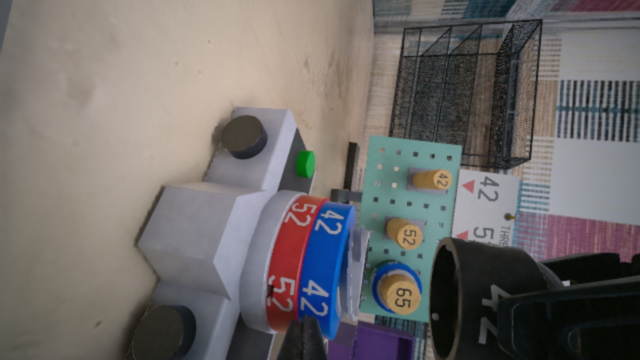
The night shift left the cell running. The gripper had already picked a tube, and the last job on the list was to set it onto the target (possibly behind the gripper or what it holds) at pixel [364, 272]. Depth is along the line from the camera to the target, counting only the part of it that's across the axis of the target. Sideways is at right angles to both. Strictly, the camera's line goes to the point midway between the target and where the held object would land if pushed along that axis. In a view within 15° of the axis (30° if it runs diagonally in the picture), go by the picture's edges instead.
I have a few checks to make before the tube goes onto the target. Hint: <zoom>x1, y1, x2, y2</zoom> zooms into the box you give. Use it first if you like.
<zoom>280, 130, 510, 360</zoom>
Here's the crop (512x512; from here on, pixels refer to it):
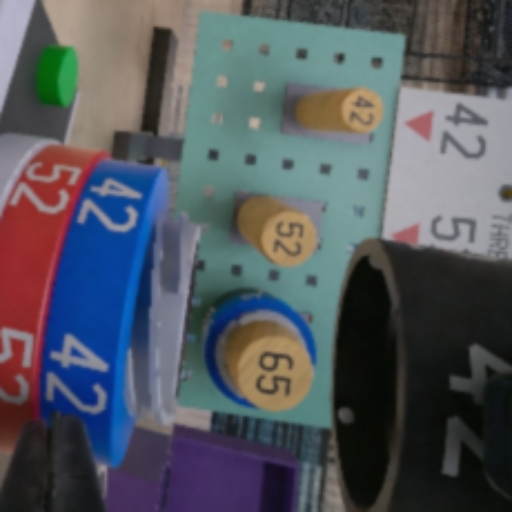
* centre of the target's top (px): (187,316)
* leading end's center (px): (358,372)
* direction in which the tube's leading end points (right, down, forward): [-0.97, -0.12, 0.23]
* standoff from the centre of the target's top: 32.2 mm
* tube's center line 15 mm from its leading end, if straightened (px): (449,392)
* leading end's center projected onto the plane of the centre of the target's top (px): (184,334)

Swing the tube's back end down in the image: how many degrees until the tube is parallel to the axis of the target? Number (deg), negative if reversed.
1

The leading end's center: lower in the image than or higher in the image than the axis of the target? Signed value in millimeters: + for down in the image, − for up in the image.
3.6
